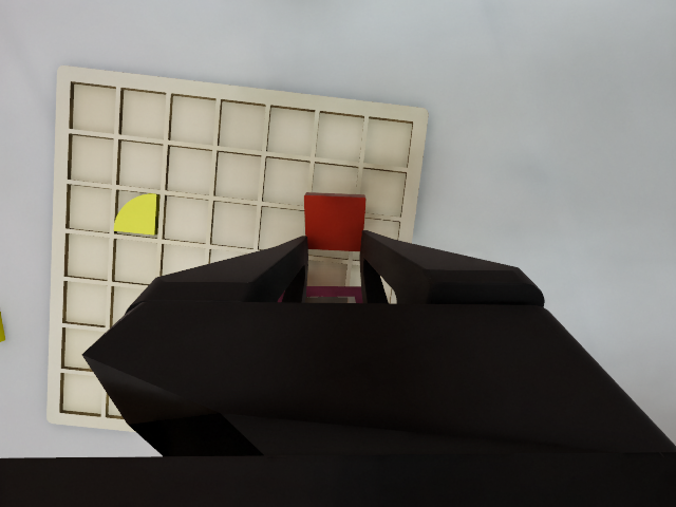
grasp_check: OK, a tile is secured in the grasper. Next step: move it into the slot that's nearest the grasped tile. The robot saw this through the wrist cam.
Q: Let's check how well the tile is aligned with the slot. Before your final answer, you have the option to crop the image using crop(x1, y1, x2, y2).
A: crop(240, 160, 420, 340)
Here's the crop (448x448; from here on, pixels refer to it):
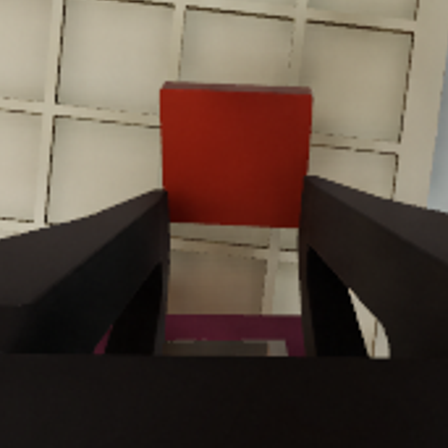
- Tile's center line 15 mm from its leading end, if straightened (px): [240, 144]
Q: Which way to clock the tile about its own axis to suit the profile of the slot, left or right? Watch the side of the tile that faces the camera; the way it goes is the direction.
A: Right
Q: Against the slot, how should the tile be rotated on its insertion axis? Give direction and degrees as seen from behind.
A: Anticlockwise 9°
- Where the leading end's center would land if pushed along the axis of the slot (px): [226, 313]
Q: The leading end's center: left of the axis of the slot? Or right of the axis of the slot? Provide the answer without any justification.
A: Right
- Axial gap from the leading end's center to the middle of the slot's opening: 21.2 mm
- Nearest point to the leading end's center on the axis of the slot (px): [205, 252]
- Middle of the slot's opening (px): [200, 350]
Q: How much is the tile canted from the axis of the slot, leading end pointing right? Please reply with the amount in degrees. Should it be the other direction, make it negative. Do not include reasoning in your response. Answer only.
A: 3
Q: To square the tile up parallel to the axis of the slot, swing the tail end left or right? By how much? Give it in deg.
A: 3° right
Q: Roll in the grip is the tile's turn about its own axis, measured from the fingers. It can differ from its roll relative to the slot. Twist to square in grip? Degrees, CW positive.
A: -4°
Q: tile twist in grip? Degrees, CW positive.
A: +4°
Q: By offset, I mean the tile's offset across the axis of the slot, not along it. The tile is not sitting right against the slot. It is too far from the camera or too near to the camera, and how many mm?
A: Too far from the camera, by 11.2 mm.
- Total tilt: 3°
